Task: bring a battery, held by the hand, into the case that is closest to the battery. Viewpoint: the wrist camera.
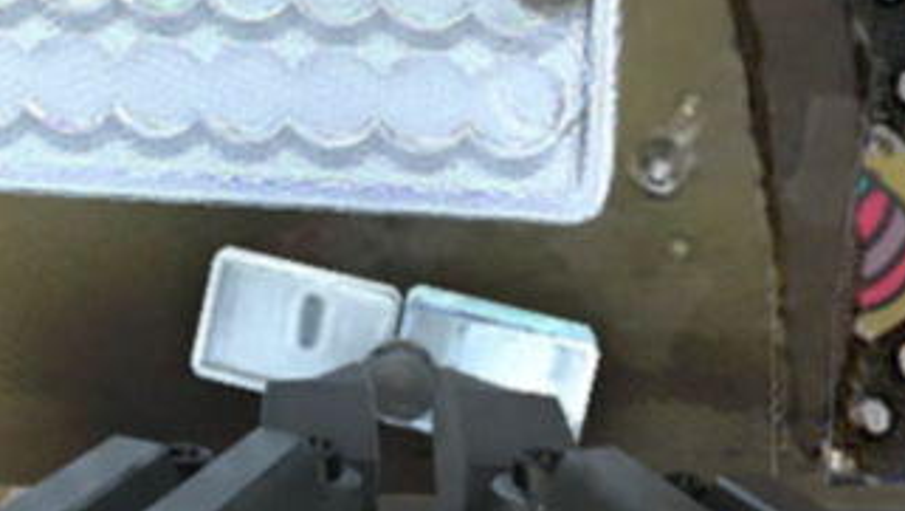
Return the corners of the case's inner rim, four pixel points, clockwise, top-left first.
[414, 308], [590, 352], [564, 458], [390, 414]
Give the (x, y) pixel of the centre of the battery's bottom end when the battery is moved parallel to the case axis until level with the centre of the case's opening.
[400, 368]
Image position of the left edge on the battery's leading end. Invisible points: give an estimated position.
[357, 373]
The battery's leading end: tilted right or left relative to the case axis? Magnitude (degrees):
left, 5°
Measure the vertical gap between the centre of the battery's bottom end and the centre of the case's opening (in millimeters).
3.5 mm
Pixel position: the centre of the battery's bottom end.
[398, 376]
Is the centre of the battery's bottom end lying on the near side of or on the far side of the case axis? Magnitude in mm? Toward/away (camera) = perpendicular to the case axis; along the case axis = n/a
near side, 0.9 mm
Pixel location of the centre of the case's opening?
[489, 383]
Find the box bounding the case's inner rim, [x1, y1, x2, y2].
[390, 308, 590, 458]
